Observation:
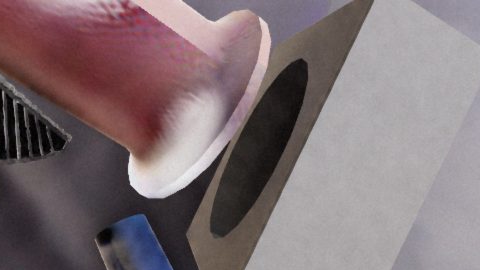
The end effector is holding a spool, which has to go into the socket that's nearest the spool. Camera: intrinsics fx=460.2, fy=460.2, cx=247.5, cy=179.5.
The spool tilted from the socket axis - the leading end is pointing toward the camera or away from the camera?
away
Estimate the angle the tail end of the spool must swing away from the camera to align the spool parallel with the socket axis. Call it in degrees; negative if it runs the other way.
17
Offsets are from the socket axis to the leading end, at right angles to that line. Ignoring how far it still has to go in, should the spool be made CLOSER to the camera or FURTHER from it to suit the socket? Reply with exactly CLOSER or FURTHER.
FURTHER
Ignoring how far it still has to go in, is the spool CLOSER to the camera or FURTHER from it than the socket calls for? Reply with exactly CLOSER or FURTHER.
CLOSER
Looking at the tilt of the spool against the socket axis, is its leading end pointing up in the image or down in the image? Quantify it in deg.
down, 7 degrees
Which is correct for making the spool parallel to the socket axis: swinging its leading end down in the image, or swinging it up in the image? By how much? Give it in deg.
up, 7 degrees
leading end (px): (196, 104)
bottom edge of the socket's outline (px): (210, 234)
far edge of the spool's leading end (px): (168, 88)
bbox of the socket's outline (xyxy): [210, 58, 307, 237]
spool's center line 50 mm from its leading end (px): (72, 21)
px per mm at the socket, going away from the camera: 0.6
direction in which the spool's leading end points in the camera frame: [0.72, 0.44, 0.53]
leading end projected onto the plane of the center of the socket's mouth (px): (262, 138)
